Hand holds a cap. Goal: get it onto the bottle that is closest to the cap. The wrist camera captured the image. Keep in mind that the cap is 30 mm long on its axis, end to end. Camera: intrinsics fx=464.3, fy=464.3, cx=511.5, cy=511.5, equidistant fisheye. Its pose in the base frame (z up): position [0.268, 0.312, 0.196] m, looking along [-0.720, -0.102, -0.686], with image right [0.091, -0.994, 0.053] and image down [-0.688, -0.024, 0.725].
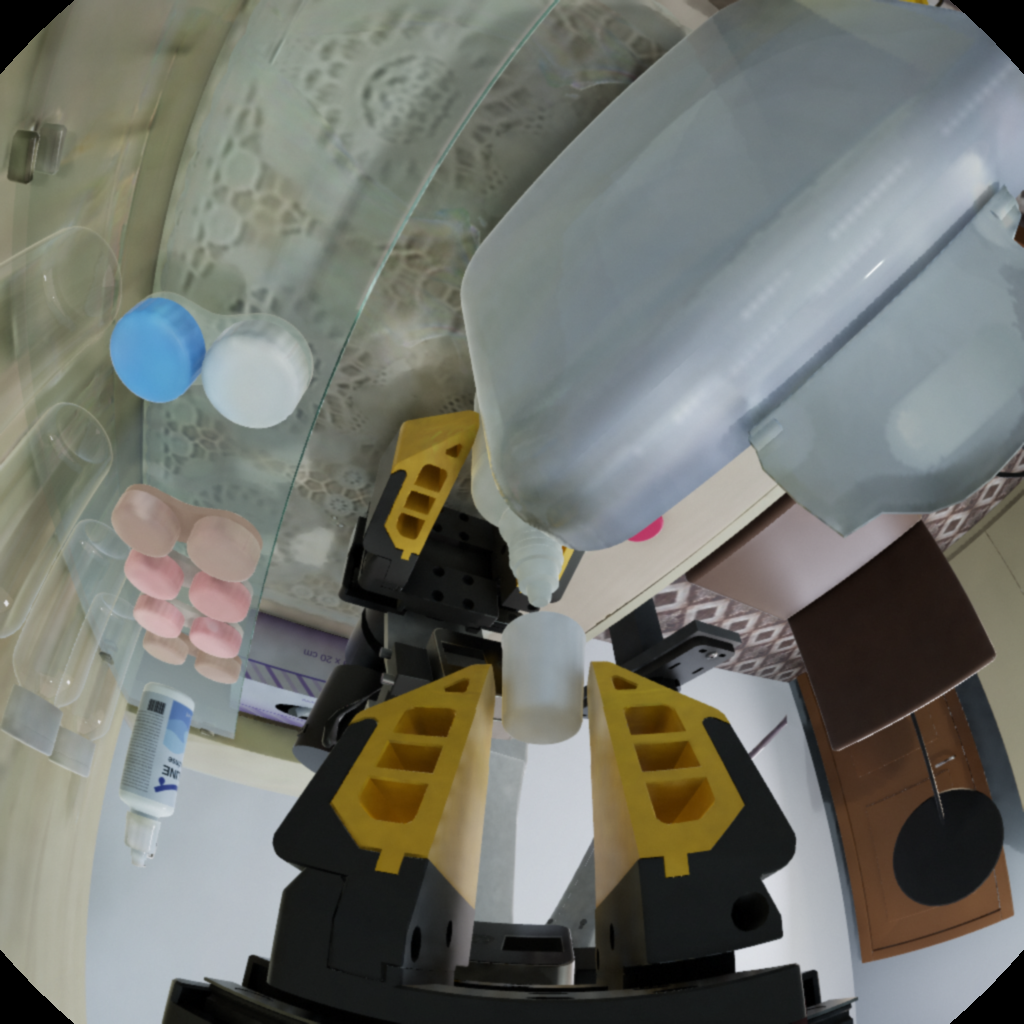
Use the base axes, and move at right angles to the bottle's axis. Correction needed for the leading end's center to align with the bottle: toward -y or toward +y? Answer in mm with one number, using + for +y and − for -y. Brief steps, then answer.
Move to the right ≈ 0.2 mm, along [0.19, -0.98, 0.00]
Move away from the viewer ≈ -0.5 mm, along [-0.98, -0.19, 0.00]
y: 0.2 × -0.98 + -0.5 × -0.19 = -0.1 mm
Answer: -0.1
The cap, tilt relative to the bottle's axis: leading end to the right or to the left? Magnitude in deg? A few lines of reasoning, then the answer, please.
Leading end at (543, 640)
30 mm back along its center line: (541, 726)
If it were straight, that would be at (553, 738)
The difference has a component of 10.0 px to the left
At about 3.92 px/mm, that's 10.0 / 3.92 = 2.6 mm
Its rear end leans asin(2.6 / 30) = 5° that way, so its leading end points to the right
Answer: 5° right
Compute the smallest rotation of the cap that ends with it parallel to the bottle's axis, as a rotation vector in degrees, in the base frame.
[8, -14, 0]
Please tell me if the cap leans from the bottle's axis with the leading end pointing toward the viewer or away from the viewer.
away
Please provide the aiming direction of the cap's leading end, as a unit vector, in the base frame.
[-0.25, -0.14, -0.96]
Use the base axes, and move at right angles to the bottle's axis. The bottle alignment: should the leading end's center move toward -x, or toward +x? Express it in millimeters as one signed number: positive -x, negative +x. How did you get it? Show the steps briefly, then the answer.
Move to the right ≈ 0.2 mm, along [0.19, -0.98, 0.00]
Move away from the viewer ≈ -0.5 mm, along [-0.98, -0.19, 0.00]
x: 0.2 × 0.19 + -0.5 × -0.98 = 0.5 mm
Answer: -0.5
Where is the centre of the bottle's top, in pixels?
(540, 603)
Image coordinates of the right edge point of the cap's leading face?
(586, 638)
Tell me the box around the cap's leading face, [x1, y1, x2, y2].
[501, 610, 586, 667]
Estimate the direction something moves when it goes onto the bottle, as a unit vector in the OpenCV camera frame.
[-0.05, -0.73, 0.69]
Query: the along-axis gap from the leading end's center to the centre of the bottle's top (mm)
12.7
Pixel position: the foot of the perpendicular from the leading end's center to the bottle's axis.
(544, 639)
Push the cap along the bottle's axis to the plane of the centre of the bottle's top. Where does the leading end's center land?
(539, 604)
